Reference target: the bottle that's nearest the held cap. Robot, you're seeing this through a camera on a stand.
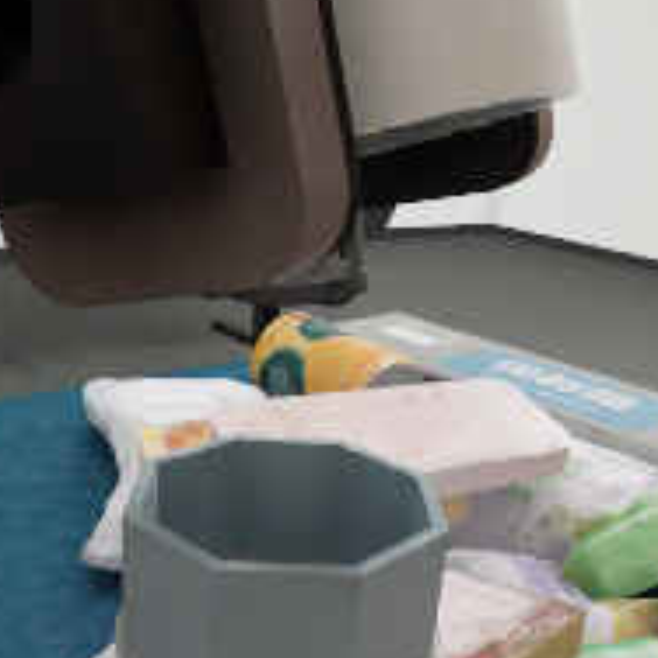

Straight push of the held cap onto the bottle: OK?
Not yet. Tilt the held cap's top 18° right and 7° closer to the camera, pivoting on its bottom. Move the held cap 2.7 mm left. Then guide it straight on.
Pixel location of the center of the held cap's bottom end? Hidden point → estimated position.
(345, 151)
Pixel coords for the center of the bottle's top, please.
(289, 493)
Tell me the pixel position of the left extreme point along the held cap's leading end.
(121, 206)
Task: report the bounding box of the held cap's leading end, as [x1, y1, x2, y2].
[116, 89, 581, 205]
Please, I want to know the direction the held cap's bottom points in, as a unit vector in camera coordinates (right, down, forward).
[0.22, 0.93, 0.30]
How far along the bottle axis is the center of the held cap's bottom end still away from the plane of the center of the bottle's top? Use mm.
30.2 mm
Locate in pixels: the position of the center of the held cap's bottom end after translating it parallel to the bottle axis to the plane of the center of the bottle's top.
(318, 500)
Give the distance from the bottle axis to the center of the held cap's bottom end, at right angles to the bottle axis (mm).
2.9 mm
